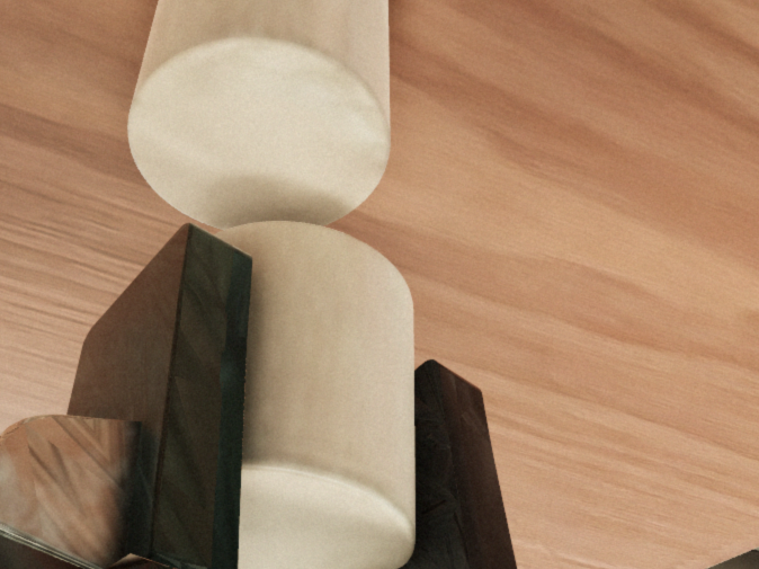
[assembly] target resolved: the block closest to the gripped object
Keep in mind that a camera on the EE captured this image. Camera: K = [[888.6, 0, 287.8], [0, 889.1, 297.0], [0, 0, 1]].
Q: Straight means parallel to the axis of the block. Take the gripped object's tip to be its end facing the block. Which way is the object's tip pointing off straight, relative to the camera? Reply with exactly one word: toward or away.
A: away
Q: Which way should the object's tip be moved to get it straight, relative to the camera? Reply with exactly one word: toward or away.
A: toward
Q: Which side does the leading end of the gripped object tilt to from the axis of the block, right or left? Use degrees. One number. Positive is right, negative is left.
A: 2
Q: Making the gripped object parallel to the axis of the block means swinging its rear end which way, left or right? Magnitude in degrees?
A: 2° right
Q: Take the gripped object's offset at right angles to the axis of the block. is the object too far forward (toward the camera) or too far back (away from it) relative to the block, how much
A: too far back, 16.3 mm
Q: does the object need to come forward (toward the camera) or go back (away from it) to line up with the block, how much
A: forward, 16.3 mm
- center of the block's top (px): (258, 151)
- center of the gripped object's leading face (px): (290, 305)
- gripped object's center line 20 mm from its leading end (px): (275, 451)
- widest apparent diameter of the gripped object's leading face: 244 px
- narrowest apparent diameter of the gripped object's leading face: 157 px
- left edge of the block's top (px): (125, 140)
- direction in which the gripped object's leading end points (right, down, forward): [0.08, -0.75, 0.65]
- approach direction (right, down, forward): [0.05, -0.79, 0.61]
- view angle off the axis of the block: 43°
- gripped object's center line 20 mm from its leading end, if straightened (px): (281, 457)
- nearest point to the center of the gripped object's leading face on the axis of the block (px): (252, 206)
